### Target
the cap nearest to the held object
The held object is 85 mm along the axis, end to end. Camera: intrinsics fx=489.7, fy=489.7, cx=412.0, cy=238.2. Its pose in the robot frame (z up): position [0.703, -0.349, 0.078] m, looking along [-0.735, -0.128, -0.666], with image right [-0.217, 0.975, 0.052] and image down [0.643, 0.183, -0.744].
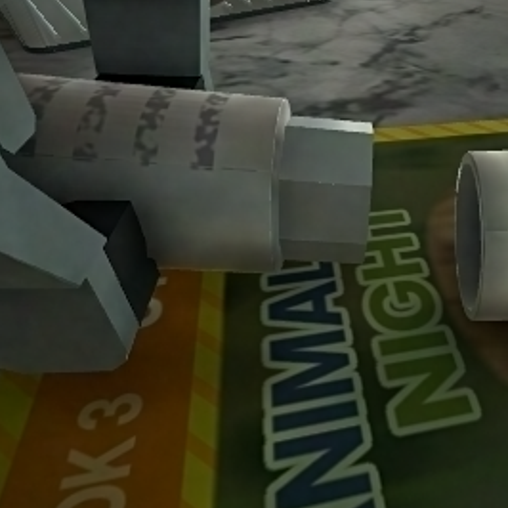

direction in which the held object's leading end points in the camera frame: [0.99, 0.06, 0.15]
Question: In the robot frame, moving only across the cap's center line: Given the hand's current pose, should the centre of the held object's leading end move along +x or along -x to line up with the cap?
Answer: +x
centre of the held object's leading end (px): (367, 193)
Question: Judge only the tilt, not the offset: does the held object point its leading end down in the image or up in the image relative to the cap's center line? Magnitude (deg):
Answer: down, 5°
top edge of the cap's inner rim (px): (465, 162)
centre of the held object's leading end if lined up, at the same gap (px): (369, 238)
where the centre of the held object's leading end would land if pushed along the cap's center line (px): (465, 191)
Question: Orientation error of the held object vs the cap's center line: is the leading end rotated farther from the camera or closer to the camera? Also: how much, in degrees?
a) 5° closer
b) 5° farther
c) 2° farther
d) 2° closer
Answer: b
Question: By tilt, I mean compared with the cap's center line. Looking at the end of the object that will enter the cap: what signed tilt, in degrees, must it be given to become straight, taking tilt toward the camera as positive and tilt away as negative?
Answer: 5°
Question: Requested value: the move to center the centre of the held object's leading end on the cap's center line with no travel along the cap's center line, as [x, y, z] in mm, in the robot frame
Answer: [4.7, 1.5, -5.9]
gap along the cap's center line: 16.8 mm
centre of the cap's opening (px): (466, 236)
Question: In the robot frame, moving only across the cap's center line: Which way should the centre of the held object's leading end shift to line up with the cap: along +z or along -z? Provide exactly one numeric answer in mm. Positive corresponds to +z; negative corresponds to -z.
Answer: -5.9
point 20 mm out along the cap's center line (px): (350, 239)
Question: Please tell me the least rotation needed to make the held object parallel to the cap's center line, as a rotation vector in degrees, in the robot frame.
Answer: [7, 2, -1]
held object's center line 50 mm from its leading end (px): (46, 170)
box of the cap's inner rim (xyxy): [455, 163, 480, 309]
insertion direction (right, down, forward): [1.00, -0.02, 0.06]
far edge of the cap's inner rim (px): (455, 233)
